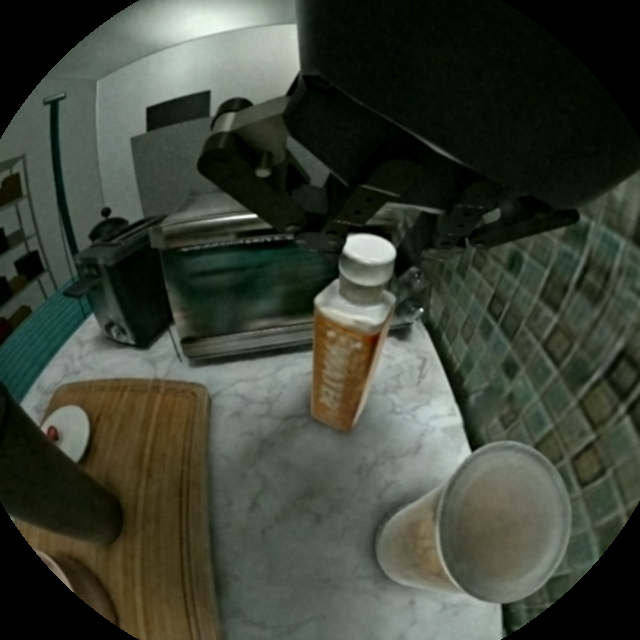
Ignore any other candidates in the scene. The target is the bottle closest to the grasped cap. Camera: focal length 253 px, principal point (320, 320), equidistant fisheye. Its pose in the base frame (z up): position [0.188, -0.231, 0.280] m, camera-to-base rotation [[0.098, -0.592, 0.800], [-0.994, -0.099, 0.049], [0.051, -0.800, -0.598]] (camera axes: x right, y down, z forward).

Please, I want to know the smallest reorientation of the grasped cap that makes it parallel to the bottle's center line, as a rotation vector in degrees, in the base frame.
[1, 11, 0]

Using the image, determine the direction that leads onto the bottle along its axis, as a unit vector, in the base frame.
[0.00, 0.00, -1.00]

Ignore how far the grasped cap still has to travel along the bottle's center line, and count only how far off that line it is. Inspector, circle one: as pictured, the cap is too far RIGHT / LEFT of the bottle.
Right

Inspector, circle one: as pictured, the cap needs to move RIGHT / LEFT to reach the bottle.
Left

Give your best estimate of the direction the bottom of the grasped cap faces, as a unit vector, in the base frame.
[0.19, -0.01, -0.98]

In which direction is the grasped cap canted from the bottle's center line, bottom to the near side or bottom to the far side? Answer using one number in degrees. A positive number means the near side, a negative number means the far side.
-11

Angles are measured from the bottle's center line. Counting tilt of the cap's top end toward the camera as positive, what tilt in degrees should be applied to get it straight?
-11°
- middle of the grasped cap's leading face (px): (365, 269)
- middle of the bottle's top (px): (362, 273)
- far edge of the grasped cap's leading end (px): (367, 255)
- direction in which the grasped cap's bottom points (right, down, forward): [-0.02, 0.67, 0.74]
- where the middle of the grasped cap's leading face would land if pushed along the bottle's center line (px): (364, 275)
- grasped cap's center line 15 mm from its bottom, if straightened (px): (368, 251)
